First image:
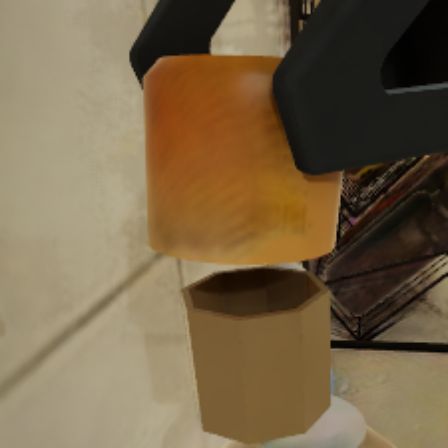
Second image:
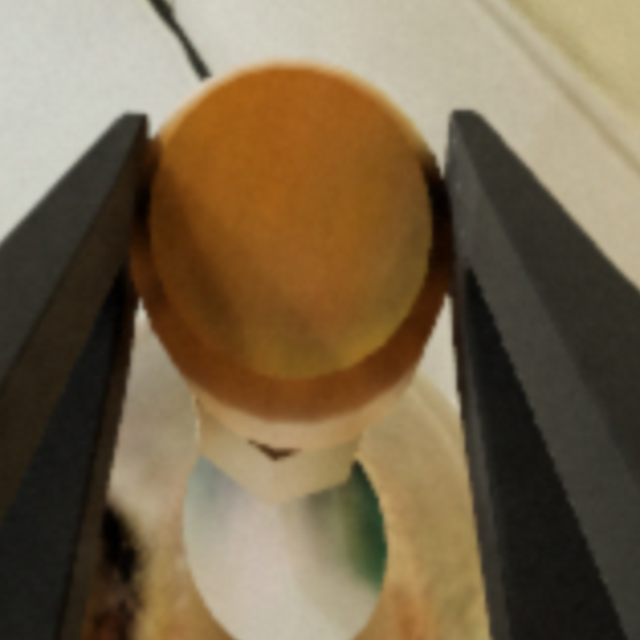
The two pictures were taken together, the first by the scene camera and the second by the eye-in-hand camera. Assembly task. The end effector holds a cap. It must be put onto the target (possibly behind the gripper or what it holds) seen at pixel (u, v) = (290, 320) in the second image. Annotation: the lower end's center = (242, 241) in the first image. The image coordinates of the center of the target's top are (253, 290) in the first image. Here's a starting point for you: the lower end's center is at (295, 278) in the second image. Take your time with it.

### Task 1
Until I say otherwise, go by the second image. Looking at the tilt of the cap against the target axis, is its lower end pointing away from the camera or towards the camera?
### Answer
away
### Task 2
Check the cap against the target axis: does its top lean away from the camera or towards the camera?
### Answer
towards
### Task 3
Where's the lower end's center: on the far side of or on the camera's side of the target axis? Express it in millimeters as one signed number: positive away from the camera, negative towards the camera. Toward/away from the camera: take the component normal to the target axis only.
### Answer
1.7
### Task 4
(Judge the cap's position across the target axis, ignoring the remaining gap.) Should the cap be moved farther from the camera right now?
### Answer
No
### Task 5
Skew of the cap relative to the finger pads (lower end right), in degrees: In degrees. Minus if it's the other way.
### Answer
-2
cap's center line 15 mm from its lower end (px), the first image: (242, 152)
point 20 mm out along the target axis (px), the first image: (245, 181)
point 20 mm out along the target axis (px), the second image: (297, 262)
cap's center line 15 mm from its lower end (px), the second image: (300, 245)
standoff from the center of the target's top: 9.8 mm
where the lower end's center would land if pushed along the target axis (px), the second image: (292, 305)
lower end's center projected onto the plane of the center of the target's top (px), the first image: (246, 292)
